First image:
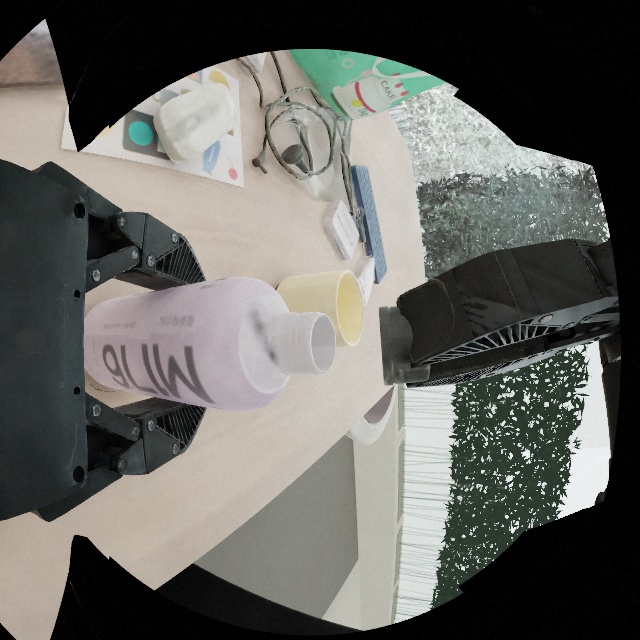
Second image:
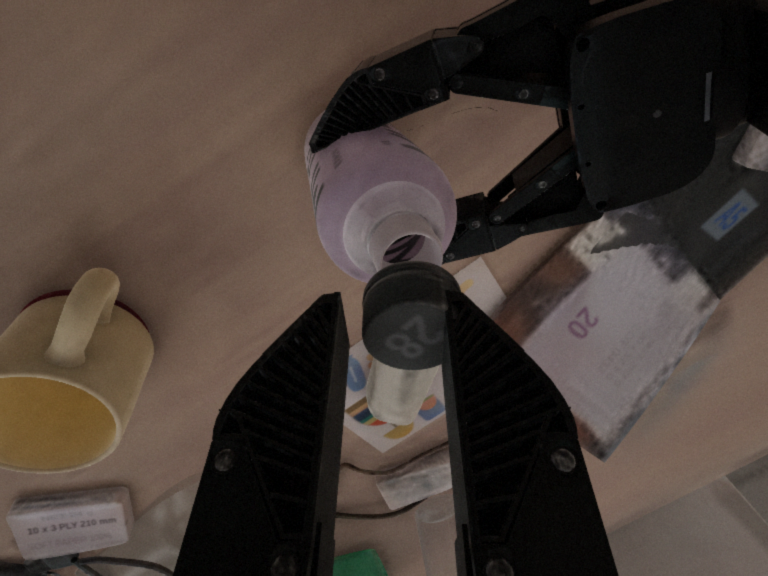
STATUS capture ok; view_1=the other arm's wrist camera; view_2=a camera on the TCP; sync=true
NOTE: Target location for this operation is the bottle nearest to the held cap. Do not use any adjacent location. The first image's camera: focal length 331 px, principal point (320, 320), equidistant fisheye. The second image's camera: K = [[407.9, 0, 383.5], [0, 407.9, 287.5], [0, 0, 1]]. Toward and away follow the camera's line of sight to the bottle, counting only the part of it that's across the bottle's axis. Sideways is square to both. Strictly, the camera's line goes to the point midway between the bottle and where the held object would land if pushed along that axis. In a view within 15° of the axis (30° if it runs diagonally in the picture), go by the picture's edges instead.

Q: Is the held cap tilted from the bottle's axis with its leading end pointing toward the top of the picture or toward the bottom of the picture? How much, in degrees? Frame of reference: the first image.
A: Down, 3 degrees
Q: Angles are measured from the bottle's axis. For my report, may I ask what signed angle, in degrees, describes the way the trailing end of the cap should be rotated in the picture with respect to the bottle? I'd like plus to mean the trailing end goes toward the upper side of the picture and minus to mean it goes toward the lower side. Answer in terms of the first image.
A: -3°
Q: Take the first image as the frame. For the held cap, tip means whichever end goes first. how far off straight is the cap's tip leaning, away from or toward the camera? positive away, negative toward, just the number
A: -15°
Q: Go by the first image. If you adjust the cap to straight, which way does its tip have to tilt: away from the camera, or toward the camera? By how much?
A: Away from the camera, 15 degrees
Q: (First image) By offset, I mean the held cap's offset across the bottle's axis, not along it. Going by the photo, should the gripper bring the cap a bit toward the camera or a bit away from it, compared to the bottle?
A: A bit toward the camera, 5.6 mm.
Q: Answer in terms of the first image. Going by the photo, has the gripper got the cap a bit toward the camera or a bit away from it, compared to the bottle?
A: A bit away from the camera, 5.6 mm.
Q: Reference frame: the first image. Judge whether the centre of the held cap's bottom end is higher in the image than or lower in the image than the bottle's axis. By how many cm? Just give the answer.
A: Lower, 0.14 cm
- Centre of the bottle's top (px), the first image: (324, 343)
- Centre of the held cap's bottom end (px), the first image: (381, 346)
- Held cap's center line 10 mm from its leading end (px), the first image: (407, 344)
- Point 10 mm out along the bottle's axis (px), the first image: (347, 343)
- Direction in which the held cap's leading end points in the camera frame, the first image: [-0.98, 0.08, 0.19]
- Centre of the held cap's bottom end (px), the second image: (411, 298)
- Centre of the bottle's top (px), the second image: (411, 261)
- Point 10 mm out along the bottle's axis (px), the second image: (419, 275)
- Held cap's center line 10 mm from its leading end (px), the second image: (412, 321)
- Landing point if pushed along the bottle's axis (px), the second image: (395, 265)
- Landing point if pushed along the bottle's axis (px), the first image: (330, 346)
